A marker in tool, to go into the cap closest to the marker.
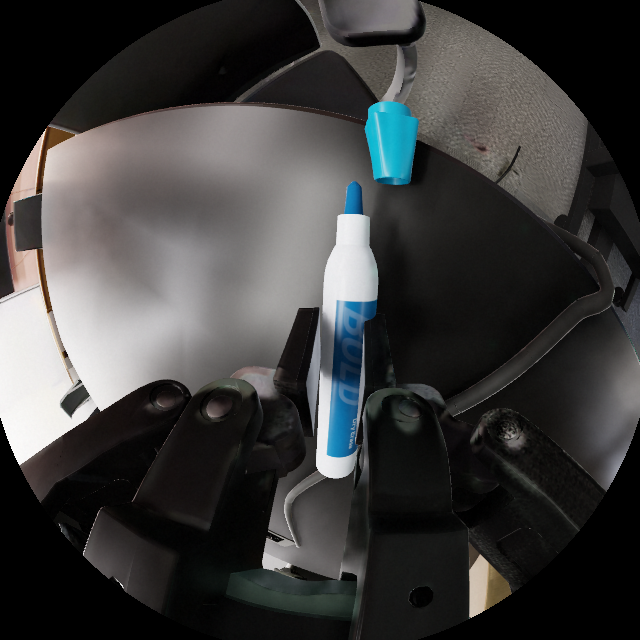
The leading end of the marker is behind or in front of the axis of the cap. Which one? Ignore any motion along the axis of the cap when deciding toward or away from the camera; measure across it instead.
in front
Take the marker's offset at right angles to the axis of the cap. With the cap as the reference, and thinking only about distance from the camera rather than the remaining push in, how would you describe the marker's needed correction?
Further from the camera
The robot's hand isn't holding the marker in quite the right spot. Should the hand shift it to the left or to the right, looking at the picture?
It should shift it to the right.
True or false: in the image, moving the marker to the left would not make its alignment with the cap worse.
False
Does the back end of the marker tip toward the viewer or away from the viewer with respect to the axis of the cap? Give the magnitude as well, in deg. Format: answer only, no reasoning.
toward, 7°
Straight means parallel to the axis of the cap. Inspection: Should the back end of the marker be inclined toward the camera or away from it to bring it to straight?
The back end should be inclined 7° away from the camera.
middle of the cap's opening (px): [392, 181]
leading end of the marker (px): [354, 181]
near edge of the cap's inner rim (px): [393, 177]
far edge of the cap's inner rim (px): [391, 184]
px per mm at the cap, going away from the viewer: 0.6
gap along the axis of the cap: 2 mm
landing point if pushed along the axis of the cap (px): [354, 176]
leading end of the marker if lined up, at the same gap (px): [392, 186]
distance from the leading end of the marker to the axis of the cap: 13 mm
